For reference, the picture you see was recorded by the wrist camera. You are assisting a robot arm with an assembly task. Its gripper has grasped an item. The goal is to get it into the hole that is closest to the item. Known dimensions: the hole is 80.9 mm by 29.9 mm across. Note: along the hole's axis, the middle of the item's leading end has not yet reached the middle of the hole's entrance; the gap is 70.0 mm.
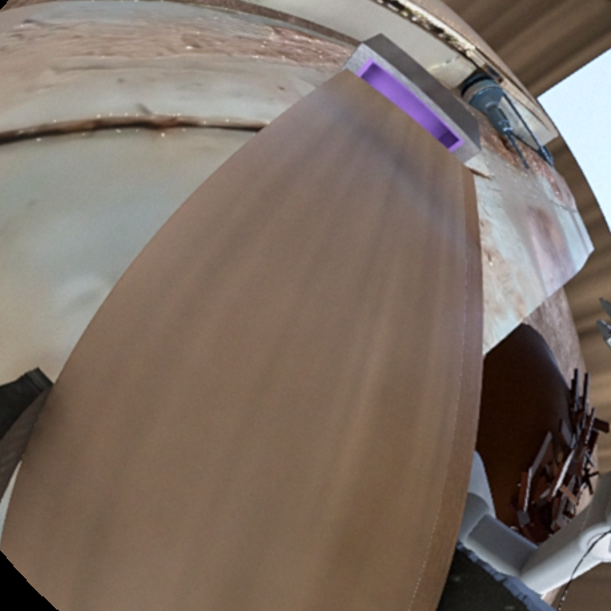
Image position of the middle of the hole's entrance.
(404, 113)
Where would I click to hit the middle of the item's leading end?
(396, 139)
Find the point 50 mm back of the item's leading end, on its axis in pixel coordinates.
(377, 194)
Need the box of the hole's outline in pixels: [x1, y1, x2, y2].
[347, 61, 460, 162]
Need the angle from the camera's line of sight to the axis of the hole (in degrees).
22.7°
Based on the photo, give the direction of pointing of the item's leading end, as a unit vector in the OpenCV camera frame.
[0.27, -0.75, 0.60]
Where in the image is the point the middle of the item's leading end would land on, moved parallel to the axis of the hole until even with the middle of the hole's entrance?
(414, 97)
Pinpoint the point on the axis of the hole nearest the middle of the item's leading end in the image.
(384, 160)
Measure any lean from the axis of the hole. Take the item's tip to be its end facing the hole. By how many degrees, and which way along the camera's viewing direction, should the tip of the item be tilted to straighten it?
3.5° toward the camera
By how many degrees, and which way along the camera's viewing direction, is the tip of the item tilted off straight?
3.5° away from the camera
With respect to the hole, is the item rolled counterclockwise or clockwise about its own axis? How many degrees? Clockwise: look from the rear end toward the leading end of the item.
counterclockwise, 2.0°
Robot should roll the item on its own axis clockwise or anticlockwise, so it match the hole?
clockwise
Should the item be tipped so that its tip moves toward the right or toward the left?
Its tip should move toward the right.
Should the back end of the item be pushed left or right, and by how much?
Left, 1.5°
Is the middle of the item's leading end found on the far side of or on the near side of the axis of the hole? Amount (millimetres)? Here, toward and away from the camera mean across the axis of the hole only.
near side, 14 mm
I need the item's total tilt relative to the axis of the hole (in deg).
3.8°
